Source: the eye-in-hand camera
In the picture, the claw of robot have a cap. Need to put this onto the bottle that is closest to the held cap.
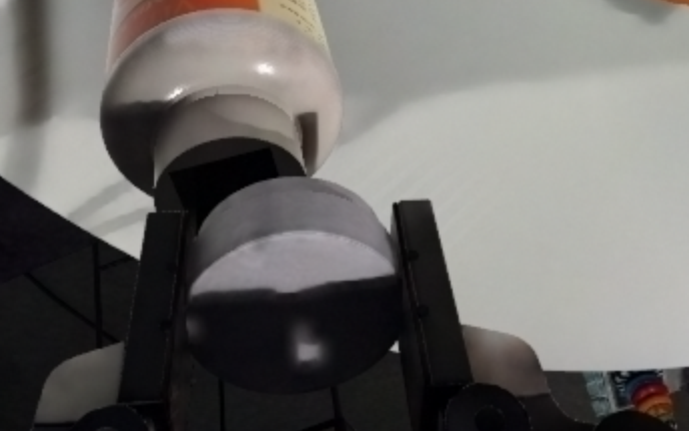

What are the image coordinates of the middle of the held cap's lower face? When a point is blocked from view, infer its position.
(290,252)
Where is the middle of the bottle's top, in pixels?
(232,195)
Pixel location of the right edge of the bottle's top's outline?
(308,183)
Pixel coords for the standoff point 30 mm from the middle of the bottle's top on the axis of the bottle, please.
(243,317)
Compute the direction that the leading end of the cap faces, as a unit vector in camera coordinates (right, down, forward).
[-0.10, -0.48, 0.87]
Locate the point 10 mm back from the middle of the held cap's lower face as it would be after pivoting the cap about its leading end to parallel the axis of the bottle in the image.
(297,295)
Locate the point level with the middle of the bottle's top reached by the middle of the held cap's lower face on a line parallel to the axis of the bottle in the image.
(280,188)
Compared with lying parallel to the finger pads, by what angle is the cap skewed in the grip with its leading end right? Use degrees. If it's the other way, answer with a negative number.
-2.0
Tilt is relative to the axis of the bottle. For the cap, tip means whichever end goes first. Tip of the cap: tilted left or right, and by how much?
Right by 3.7°
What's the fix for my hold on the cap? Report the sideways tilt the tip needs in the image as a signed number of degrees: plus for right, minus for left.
-3.7°
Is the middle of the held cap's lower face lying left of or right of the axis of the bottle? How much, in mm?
10.0 mm right
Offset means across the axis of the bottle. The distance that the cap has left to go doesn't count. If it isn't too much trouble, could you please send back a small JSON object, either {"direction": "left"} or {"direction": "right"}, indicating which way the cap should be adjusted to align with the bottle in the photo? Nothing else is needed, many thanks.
{"direction": "left"}
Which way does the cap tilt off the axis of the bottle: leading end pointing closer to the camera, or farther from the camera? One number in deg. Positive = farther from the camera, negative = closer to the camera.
+6.5
